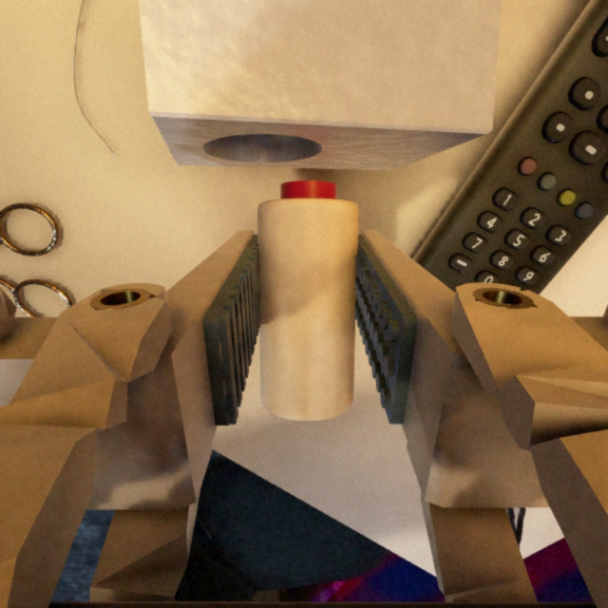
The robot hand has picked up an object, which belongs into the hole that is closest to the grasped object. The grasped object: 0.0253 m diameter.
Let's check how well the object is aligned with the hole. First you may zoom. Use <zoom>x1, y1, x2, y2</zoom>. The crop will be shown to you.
<zoom>80, 90, 450, 460</zoom>
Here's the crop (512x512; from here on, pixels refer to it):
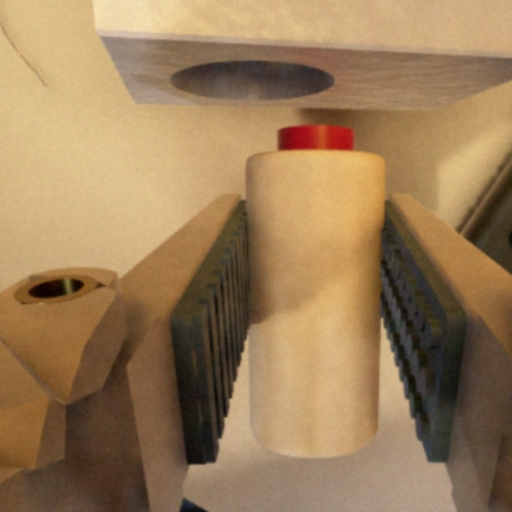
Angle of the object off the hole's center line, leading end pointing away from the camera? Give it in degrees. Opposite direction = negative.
+1
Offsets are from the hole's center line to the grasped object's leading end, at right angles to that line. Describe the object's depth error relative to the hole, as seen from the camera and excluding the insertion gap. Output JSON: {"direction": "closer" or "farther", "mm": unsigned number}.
{"direction": "farther", "mm": 6.5}
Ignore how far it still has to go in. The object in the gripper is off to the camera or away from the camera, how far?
Away from the camera, 6.5 mm.
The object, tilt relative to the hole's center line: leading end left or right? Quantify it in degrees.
Right, 1 degree
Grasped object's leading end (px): [315, 131]
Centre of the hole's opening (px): [253, 83]
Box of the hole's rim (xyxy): [169, 60, 334, 100]
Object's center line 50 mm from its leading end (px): [314, 396]
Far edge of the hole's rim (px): [258, 100]
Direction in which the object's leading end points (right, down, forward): [0.00, -0.99, -0.17]
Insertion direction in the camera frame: [-0.02, -0.98, -0.19]
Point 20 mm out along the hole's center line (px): [258, 207]
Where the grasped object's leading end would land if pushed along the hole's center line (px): [314, 91]
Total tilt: 2 degrees
